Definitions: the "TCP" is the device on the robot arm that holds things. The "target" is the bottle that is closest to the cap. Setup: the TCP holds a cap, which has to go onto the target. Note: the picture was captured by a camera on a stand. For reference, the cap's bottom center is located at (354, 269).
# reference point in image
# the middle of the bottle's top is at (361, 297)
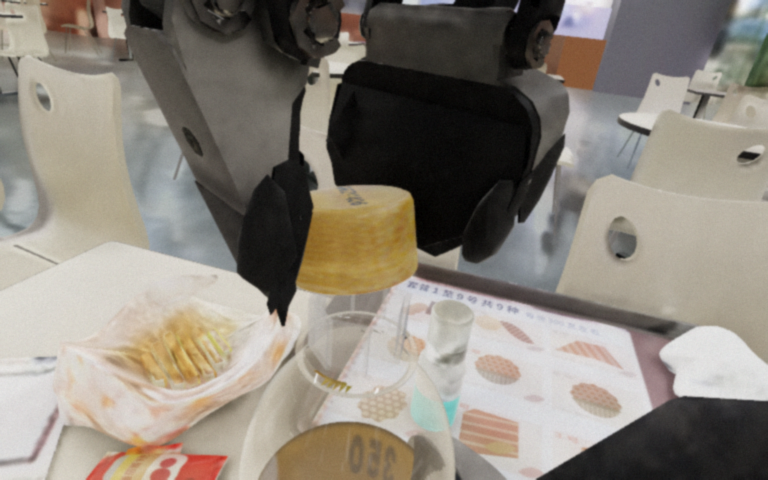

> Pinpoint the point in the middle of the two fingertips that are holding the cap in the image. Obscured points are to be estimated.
(340, 264)

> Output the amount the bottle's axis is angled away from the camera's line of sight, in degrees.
55

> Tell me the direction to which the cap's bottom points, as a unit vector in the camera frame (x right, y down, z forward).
[0.06, 0.95, 0.30]

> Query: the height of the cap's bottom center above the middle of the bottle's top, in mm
5.9

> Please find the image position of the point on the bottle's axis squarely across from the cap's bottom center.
(363, 275)

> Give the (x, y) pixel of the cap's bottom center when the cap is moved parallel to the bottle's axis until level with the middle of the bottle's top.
(352, 290)

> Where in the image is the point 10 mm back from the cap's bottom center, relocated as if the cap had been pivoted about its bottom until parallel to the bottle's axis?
(357, 230)

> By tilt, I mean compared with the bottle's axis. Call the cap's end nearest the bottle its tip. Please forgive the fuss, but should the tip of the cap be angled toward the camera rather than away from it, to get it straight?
No

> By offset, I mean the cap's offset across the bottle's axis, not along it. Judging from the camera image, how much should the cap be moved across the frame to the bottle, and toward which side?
2.1 mm toward the right

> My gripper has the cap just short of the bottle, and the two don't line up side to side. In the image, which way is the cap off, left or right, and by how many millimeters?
Left, 2.1 mm

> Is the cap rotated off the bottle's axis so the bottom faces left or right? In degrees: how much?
9° right

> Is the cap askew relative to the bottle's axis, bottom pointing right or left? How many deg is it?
9° right

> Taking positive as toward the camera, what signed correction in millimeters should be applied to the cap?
+2.3 mm
